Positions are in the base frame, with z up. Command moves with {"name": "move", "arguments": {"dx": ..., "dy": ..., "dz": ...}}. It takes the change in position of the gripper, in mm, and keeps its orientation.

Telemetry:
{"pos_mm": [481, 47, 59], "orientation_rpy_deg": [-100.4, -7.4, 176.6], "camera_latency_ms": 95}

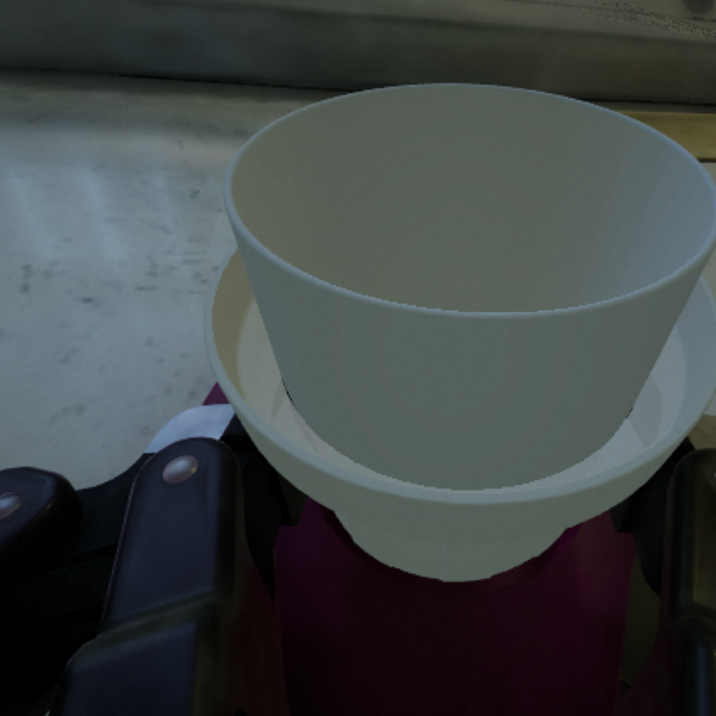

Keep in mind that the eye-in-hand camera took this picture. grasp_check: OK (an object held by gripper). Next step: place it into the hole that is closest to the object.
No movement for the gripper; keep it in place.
{"name": "move", "arguments": {"dx": 0, "dy": 0, "dz": 0}}
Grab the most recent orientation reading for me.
[-100.4, -7.4, 176.6]
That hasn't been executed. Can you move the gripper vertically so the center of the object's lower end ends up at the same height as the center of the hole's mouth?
{"name": "move", "arguments": {"dx": 0, "dy": 0, "dz": -5}}
